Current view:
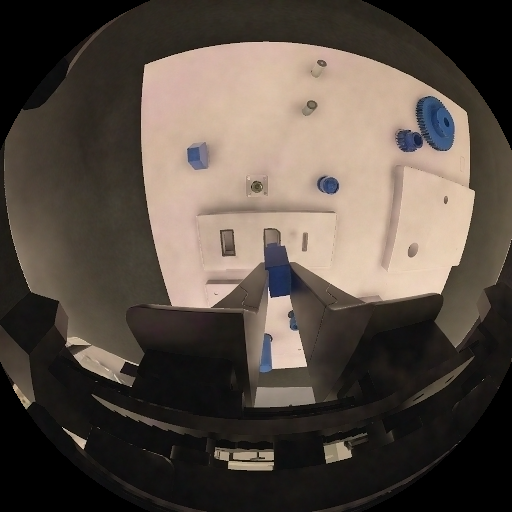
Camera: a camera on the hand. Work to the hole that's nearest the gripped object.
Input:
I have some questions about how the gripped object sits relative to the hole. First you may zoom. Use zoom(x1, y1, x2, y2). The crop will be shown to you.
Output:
zoom(220, 200, 330, 310)
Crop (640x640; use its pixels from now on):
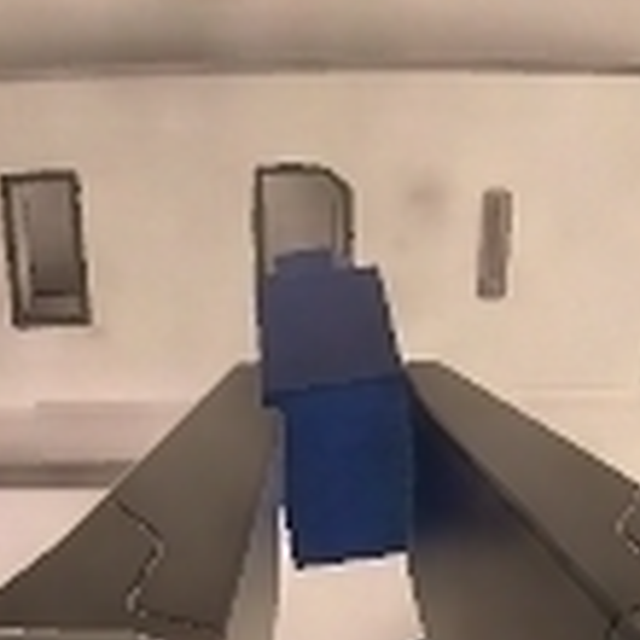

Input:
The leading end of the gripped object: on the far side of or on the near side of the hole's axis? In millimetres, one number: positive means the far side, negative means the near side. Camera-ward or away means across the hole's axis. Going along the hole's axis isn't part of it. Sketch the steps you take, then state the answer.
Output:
Leading end at (322, 316), hole at (303, 242)
Gap along the axis ≈ 39.7 mm
Pushed straight in, it lands at (300, 201)
Its miss has a component of 40.6 px to the near side
Scale that way ≈ 6.7 px/mm
Offset = 40.6 / 6.7 = 6.1 mm
Final answer: -6.1

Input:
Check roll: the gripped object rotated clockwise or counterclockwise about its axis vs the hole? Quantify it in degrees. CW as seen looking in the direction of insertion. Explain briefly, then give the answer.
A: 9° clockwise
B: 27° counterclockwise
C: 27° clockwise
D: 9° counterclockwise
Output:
Across its leading end, its midline runs from (285, 322) to (359, 310)
Matched to the hole, that would run from (284, 317) to (359, 315)
So it's rolled about 9° counterclockwise
Final answer: D

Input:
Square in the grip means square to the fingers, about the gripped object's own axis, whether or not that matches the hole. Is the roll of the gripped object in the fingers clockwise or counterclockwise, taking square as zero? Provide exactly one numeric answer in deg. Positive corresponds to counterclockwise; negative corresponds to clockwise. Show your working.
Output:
Across its leading end, its midline runs from (285, 322) to (359, 310)
Square in the fingers, that would run from (284, 317) to (359, 315)
So it's rolled about 9° counterclockwise
Final answer: +9

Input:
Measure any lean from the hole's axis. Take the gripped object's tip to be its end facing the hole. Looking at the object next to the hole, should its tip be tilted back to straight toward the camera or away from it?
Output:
Its tip should be tilted back away from the camera.

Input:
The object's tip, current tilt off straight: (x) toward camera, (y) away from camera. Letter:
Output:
x

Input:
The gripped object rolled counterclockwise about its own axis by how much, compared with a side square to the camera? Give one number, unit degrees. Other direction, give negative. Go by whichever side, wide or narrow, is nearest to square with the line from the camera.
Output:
-1

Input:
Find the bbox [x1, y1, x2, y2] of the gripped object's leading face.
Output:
[274, 245, 365, 383]

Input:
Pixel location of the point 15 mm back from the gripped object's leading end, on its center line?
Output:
(335, 401)

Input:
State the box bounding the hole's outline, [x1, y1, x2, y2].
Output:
[264, 175, 342, 306]

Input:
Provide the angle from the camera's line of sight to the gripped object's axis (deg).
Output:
33

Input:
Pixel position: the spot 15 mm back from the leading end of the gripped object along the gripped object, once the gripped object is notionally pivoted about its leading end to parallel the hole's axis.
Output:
(334, 380)

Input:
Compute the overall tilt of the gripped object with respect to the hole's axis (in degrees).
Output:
9
